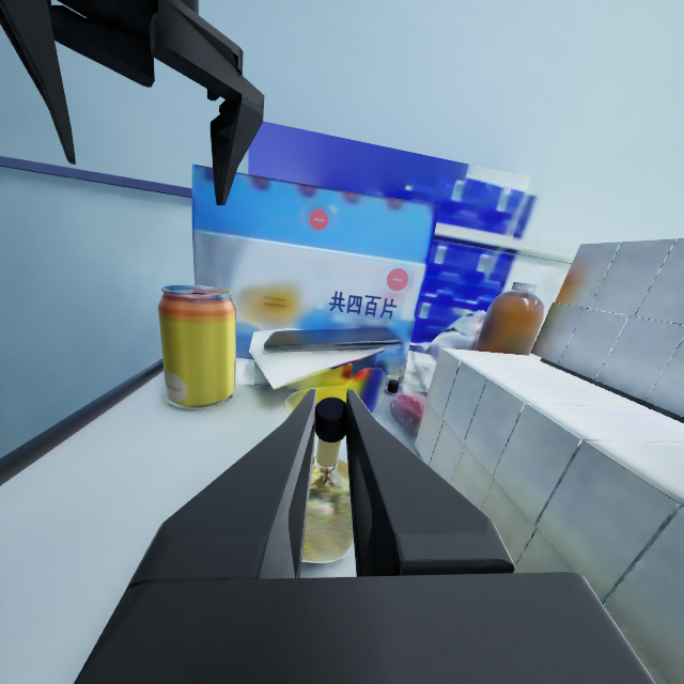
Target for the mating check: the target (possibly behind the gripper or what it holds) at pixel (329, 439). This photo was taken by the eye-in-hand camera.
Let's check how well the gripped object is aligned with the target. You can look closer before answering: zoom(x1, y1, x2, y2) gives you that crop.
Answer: zoom(270, 380, 380, 490)
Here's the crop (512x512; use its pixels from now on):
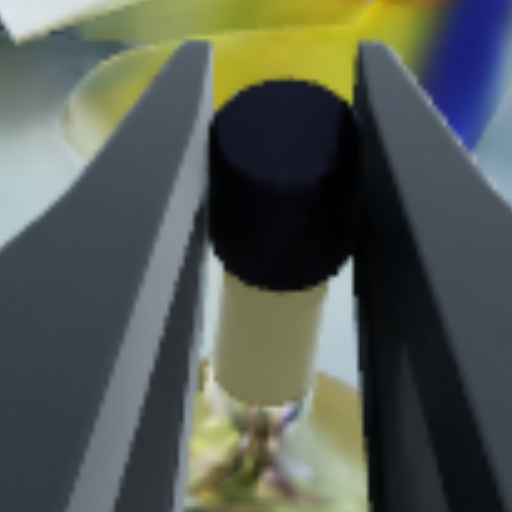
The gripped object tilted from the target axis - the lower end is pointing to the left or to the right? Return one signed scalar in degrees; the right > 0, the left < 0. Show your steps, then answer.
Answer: Lower end at (284, 229)
10 mm back along its center line: (286, 158)
If it were straight, that would be at (296, 142)
The difference has a component of 8.4 px to the left
At about 10.4 px/mm, that's 8.4 / 10.4 = 0.8 mm
Its top leans asin(0.8 / 10) = 5° that way, so its lower end points to the right
Answer: 5
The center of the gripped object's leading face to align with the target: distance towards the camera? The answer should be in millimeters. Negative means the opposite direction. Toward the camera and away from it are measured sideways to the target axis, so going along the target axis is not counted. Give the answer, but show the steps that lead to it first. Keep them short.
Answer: Lower end at (284, 229), target at (276, 276)
Gap along the axis ≈ 9.7 mm
Pushed straight on, it lands at (272, 309)
Its miss has a component of 34.0 px nearer to the camera
Scale that way ≈ 6.75 px/mm
Offset = 34.0 / 6.75 = 5.0 mm
Answer: -5.0
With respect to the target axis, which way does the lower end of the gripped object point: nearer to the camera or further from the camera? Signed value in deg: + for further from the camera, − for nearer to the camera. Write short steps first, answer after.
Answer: Lower end at (284, 229)
10 mm back along its center line: (286, 158)
If it were straight, that would be at (296, 142)
The difference has a component of 14.1 px nearer to the camera
At about 6.08 px/mm, that's 14.1 / 6.08 = 2.3 mm
Its top leans asin(2.3 / 10) = 13° that way, so its lower end points further from the camera
Answer: 13
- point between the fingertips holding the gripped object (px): (284, 87)
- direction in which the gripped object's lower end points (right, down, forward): [-0.04, 0.86, 0.51]
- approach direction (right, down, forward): [-0.14, 0.94, 0.30]
